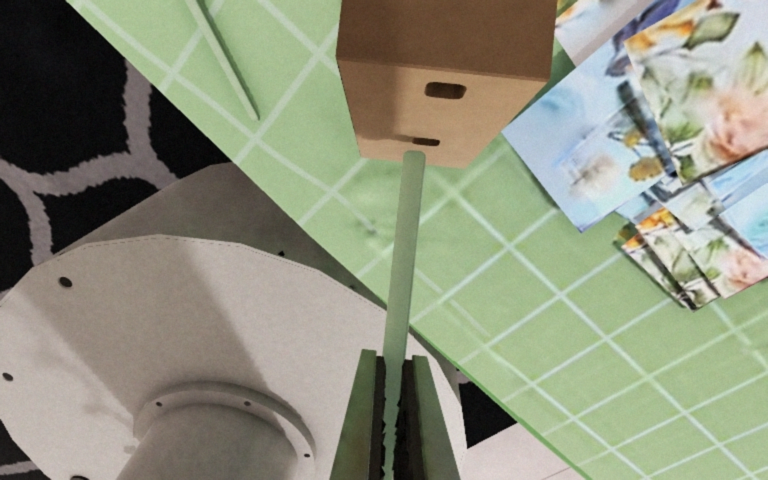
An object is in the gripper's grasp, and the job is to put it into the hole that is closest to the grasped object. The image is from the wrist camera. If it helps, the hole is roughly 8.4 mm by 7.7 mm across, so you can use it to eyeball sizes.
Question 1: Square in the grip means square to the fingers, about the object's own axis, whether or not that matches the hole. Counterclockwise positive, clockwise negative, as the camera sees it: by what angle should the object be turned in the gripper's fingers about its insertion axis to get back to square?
-10°
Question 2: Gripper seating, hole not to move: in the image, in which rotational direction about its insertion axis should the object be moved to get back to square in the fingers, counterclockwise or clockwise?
Clockwise
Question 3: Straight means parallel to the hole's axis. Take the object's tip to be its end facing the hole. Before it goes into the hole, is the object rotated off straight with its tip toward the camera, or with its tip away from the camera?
It's rotated with its tip away from the camera.
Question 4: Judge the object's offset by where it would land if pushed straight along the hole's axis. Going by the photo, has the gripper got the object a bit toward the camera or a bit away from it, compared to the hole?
A bit toward the camera, 2 mm.
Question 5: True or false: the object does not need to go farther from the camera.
False
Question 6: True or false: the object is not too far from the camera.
True
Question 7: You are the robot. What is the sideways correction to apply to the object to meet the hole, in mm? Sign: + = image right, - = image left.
+3 mm
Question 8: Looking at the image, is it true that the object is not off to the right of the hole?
Yes
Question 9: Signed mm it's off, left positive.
3 mm
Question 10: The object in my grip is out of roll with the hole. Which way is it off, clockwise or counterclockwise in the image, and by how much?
Counterclockwise, by 9°.
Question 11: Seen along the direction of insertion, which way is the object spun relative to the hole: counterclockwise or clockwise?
It's spun counterclockwise.
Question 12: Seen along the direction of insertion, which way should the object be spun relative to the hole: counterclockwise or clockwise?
It should be spun clockwise.
